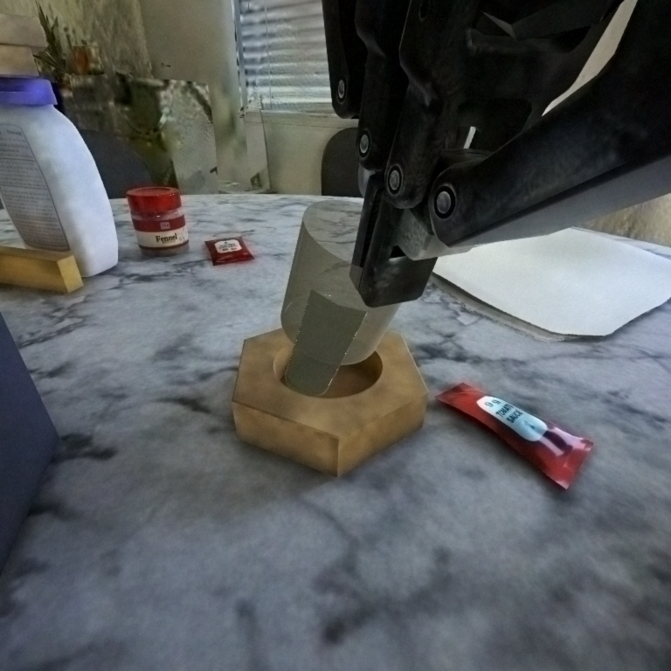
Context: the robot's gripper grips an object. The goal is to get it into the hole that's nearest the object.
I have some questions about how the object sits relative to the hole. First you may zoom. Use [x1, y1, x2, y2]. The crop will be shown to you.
[200, 190, 450, 440]
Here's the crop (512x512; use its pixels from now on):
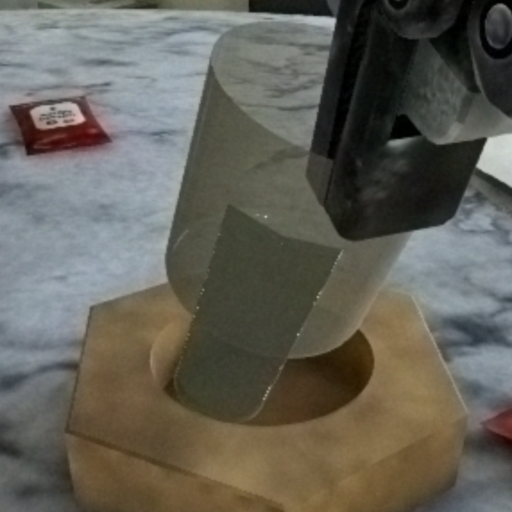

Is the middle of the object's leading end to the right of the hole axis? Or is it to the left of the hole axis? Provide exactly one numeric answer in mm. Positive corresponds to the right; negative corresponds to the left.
0.3

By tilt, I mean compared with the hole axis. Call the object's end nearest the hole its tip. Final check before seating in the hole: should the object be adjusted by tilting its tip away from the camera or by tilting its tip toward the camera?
It should be adjusted by tilting its tip 12.7° toward the camera.

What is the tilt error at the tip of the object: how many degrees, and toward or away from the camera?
12.7° away from the camera

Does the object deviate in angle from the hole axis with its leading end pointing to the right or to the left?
Left

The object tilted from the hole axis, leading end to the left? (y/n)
Yes
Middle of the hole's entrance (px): (262,352)
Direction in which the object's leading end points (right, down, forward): [-0.29, 0.69, 0.66]
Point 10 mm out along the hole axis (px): (262,315)
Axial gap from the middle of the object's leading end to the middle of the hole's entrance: 18.3 mm
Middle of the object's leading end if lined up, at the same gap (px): (263,282)
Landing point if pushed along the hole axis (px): (263,353)
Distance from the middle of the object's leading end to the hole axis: 0.5 mm
